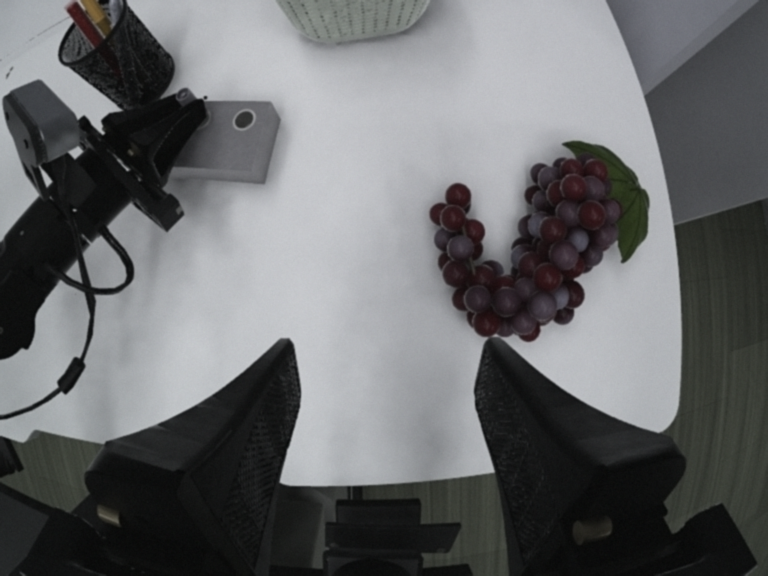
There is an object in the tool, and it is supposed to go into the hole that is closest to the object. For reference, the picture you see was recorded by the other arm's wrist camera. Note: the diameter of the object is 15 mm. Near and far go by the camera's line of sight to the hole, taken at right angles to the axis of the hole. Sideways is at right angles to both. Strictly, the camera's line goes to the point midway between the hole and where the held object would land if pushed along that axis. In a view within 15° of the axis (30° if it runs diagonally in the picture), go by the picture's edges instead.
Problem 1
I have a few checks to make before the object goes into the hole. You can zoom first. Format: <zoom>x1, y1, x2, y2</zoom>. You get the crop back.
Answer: <zoom>160, 60, 260, 160</zoom>
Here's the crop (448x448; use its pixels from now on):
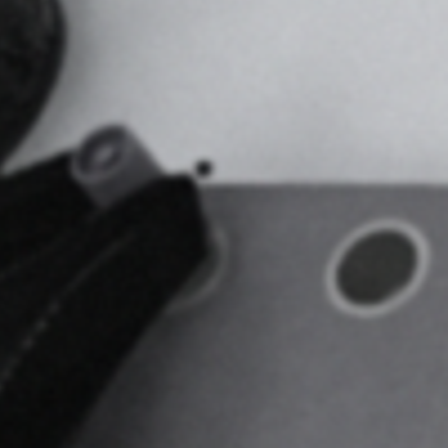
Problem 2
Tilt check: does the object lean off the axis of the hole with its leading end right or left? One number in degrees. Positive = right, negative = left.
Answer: -2
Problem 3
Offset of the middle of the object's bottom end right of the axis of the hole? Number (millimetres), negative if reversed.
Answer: 2.4
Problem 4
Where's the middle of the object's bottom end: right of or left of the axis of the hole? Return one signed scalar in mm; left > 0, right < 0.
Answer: -2.4
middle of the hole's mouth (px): [182, 265]
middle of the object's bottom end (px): [180, 246]
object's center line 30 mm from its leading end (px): [116, 169]
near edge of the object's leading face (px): [200, 266]
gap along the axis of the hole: 5.0 mm
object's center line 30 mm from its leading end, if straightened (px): [111, 172]
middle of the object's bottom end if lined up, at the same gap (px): [171, 254]
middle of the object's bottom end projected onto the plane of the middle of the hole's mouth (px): [191, 257]
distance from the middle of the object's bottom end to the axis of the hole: 2.4 mm
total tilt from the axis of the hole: 2°
